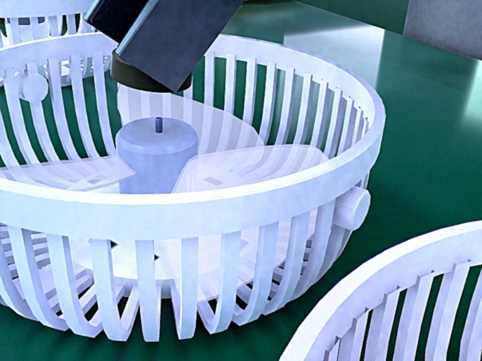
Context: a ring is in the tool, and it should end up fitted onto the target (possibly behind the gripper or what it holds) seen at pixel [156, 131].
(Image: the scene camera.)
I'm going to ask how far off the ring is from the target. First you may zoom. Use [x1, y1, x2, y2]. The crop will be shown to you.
[70, 50, 220, 200]
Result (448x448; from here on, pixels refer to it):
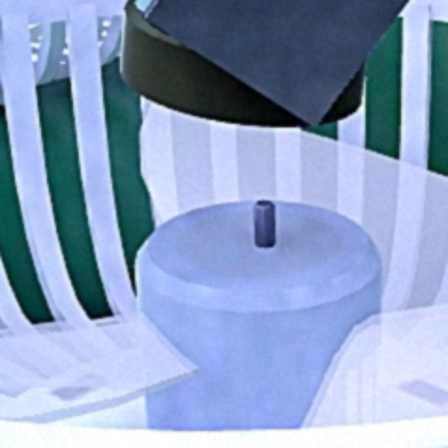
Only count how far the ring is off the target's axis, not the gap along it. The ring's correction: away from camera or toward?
Toward the camera.
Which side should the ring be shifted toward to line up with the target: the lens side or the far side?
the lens side
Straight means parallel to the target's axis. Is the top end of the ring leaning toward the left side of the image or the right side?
Right side
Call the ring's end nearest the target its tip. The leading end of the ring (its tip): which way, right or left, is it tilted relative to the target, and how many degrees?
Left, 7°
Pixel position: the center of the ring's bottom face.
(242, 83)
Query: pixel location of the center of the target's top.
(258, 243)
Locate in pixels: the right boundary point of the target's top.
(376, 240)
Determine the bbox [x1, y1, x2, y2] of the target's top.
[140, 198, 375, 294]
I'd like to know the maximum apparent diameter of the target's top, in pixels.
235
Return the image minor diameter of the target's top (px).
96
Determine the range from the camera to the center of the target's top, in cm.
20.4 cm
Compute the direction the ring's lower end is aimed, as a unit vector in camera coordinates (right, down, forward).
[-0.17, 0.87, 0.47]
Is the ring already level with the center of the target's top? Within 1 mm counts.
no
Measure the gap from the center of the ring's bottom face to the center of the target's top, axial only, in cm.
1.99
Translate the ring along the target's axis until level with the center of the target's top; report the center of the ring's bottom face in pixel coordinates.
(248, 236)
